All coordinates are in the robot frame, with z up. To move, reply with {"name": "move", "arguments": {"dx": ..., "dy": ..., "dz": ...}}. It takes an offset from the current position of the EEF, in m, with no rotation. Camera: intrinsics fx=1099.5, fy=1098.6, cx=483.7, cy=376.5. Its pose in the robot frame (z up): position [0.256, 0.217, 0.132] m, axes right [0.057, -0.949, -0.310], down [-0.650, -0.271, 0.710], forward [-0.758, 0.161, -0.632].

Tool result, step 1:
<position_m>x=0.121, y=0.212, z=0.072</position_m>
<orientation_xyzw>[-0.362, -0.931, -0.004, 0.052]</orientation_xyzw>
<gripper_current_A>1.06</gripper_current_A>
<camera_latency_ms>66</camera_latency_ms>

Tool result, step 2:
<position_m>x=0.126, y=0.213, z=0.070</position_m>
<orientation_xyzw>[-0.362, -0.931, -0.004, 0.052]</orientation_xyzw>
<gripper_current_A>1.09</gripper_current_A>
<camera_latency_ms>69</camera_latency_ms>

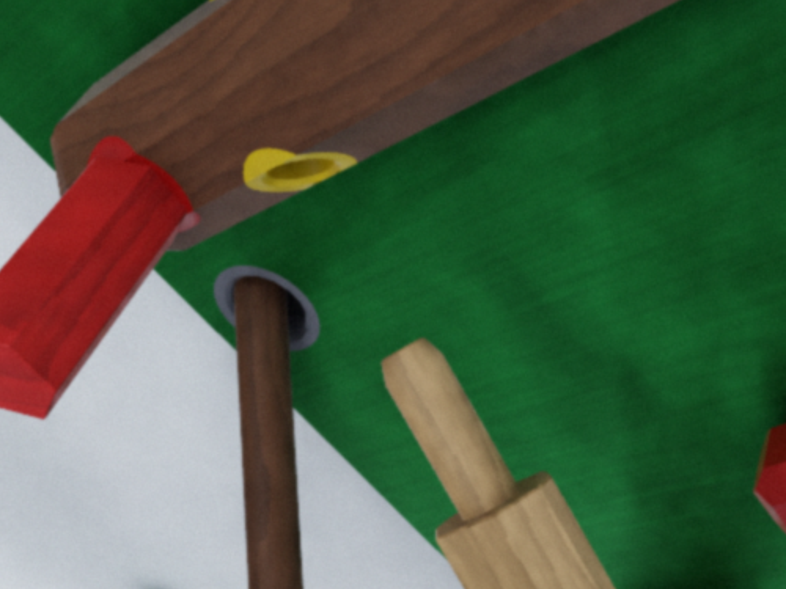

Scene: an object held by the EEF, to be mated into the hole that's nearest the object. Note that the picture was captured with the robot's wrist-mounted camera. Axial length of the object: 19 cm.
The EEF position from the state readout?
x=0.126, y=0.213, z=0.070
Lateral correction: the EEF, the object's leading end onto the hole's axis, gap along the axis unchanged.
{"name": "move", "arguments": {"dx": -0.001, "dy": 0.007, "dz": 0.004}}
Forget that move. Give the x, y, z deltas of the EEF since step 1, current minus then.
x=0.005, y=0.001, z=-0.002
